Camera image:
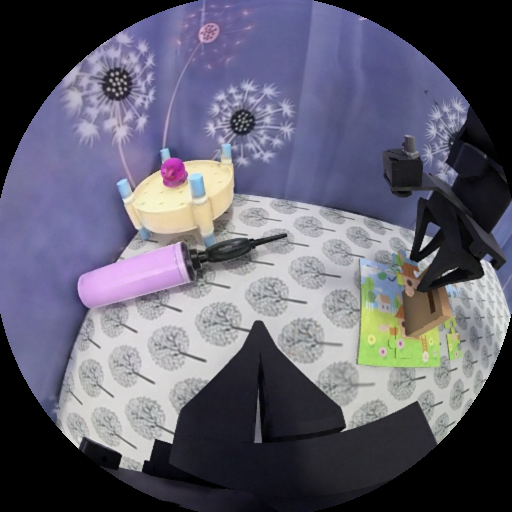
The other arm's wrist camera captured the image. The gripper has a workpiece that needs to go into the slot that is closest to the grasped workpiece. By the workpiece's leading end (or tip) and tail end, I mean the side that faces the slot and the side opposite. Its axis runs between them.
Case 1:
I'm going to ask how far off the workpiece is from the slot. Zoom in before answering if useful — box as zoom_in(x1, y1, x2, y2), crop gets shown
zoom_in(370, 230, 490, 350)
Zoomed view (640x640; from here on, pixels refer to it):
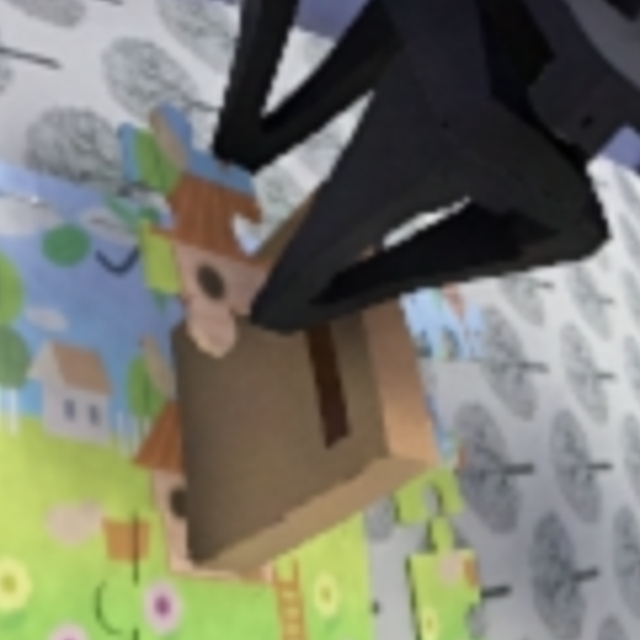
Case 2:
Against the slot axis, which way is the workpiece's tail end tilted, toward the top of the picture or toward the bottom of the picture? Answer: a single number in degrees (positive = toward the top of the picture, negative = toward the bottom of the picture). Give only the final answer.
1
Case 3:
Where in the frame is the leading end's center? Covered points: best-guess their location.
(266, 243)
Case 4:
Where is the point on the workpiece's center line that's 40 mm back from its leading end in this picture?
(141, 199)
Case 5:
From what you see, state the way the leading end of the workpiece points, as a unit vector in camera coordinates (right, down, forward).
[0.95, 0.26, -0.18]
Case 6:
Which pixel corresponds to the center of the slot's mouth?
(319, 341)
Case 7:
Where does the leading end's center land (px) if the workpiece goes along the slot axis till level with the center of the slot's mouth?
(295, 253)
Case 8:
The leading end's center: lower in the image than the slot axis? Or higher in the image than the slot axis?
Higher
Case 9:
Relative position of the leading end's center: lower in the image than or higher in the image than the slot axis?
Higher
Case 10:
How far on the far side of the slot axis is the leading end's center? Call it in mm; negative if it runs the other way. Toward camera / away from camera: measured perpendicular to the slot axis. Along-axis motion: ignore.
17.6
